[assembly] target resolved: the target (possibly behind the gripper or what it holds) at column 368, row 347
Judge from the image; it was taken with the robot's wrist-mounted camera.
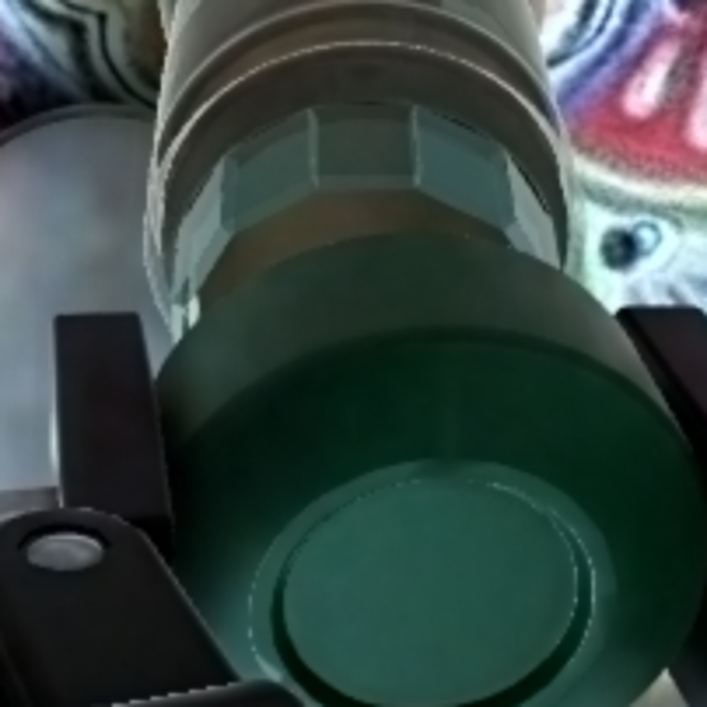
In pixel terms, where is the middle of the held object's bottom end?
(392, 456)

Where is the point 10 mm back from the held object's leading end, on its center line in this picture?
(412, 534)

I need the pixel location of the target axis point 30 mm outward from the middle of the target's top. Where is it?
(381, 569)

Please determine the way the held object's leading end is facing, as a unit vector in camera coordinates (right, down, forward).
[0.00, -0.48, 0.88]

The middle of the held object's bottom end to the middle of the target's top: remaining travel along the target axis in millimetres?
21.3 mm

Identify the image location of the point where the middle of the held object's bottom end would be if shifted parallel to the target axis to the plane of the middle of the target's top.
(381, 307)

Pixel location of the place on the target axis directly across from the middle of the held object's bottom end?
(377, 498)

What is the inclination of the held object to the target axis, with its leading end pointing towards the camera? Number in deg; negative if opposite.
-1.2

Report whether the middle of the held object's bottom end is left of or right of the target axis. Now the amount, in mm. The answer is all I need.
1.3 mm right

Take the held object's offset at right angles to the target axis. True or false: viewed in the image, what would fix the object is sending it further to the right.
False

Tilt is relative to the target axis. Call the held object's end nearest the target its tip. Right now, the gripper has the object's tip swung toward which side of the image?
Left

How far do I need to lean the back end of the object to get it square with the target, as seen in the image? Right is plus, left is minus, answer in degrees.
-6.2°

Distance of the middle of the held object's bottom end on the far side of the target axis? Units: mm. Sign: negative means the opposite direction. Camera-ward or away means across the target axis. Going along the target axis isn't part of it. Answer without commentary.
-4.0

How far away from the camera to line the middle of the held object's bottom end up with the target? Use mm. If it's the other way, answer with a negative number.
+4.0
